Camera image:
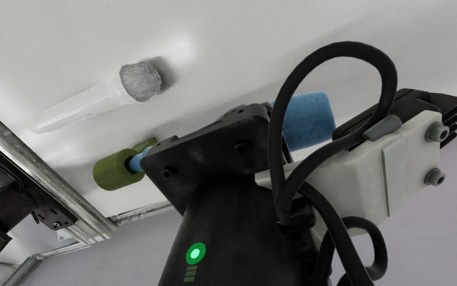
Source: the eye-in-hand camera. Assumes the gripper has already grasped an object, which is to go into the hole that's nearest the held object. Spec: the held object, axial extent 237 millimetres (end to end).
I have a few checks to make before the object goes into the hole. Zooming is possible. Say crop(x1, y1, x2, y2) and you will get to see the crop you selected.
crop(80, 120, 180, 220)
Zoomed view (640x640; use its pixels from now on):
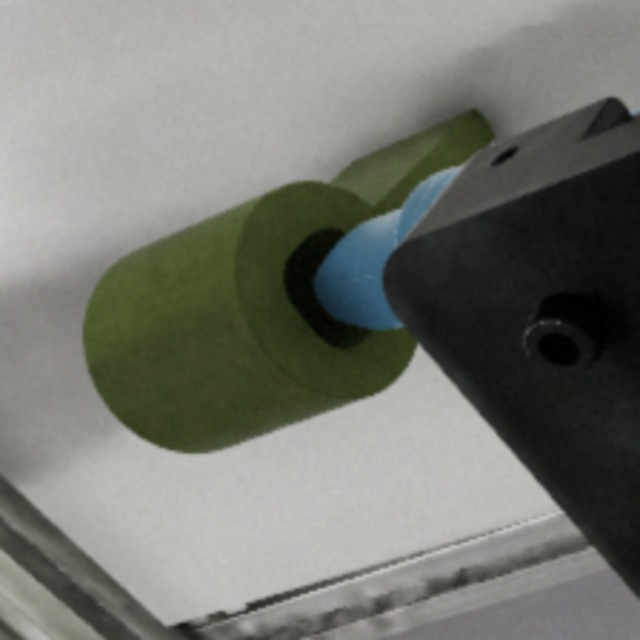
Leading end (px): x=350, y=281
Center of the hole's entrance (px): x=337, y=287

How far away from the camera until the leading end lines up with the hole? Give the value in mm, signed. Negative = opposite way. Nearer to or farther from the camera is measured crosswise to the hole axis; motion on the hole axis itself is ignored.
-0.1
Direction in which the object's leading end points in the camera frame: [-0.86, 0.21, 0.47]

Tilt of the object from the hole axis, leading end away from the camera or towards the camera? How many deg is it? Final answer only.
12.2° away

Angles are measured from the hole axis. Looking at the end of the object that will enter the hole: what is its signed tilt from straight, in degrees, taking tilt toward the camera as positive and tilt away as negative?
-12.2°

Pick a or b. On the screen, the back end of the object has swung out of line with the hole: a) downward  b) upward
a

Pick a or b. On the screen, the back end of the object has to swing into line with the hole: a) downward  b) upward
b
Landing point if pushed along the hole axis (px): x=337, y=286
